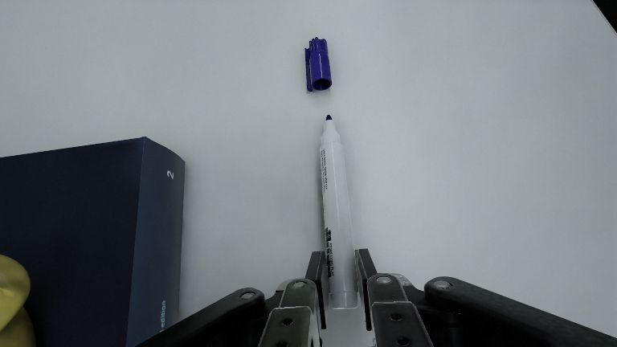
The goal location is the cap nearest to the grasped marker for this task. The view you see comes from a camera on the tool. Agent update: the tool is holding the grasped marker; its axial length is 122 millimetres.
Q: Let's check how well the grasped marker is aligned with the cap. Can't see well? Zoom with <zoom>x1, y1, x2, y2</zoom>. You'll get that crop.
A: <zoom>260, 40, 370, 150</zoom>
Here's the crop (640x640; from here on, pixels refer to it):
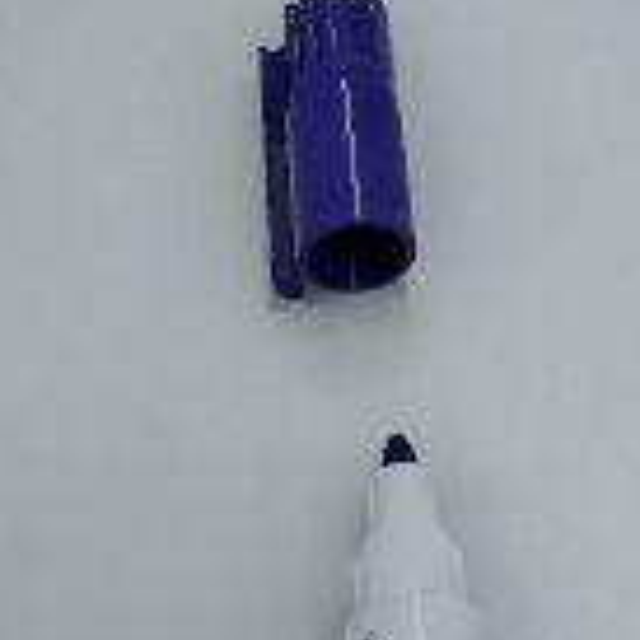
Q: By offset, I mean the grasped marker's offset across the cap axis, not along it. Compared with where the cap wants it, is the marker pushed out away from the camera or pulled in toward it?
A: Pulled in
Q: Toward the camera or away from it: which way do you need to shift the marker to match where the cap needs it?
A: Away
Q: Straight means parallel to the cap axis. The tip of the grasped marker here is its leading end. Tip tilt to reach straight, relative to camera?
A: 12° toward the camera.
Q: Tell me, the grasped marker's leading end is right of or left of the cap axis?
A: right
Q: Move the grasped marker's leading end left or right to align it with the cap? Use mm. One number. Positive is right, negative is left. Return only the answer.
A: -3
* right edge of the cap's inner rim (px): x=408, y=251
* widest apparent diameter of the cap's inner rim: 102 px
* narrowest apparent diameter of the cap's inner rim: 62 px
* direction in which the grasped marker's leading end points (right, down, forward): [-0.03, -0.87, 0.49]
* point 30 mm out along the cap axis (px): x=377, y=465
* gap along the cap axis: 28 mm
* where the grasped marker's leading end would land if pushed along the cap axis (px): x=376, y=239
